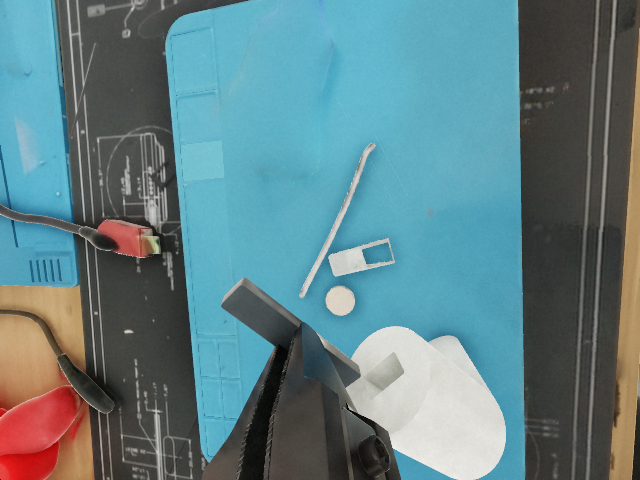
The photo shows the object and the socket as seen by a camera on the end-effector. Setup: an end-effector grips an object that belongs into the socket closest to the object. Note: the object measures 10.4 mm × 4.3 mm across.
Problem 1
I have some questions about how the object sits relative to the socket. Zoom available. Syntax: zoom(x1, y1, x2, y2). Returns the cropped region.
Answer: zoom(230, 260, 450, 480)
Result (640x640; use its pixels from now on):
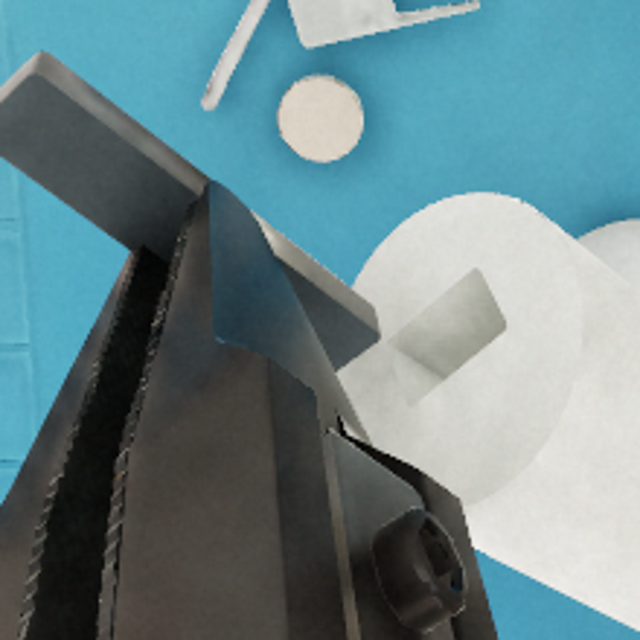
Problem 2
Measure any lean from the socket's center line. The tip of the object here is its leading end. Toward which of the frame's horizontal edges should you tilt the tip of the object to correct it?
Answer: Toward the top edge
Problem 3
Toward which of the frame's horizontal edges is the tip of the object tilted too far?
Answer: Toward the bottom edge
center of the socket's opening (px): [443, 335]
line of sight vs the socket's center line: 43.5°
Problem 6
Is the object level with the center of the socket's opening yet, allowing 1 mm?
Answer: no
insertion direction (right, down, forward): [0.71, 0.59, 0.40]
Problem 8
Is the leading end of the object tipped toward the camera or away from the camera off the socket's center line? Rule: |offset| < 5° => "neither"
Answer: neither
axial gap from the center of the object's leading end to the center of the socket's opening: 7.4 mm
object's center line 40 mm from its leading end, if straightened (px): [66, 179]
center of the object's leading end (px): [348, 348]
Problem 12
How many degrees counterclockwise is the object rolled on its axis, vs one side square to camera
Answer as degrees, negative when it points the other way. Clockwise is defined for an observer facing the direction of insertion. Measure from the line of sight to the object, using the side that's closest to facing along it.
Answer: -33.7
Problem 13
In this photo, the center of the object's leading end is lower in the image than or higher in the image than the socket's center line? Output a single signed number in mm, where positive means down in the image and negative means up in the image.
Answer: 6.6
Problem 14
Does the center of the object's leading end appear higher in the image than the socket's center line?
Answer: no
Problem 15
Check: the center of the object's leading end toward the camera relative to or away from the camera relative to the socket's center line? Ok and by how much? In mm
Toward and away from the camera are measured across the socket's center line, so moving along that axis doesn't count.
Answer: away, 4.7 mm
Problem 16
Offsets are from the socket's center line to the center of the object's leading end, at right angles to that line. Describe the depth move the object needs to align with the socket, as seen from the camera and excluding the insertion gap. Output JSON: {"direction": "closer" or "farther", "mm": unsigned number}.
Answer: {"direction": "closer", "mm": 4.7}
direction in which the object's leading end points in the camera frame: [0.69, 0.64, 0.33]
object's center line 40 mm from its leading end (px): [79, 147]
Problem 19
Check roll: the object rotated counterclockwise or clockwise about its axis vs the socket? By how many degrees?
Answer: clockwise, 3.8°
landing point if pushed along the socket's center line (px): [391, 373]
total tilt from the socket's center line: 5.2°
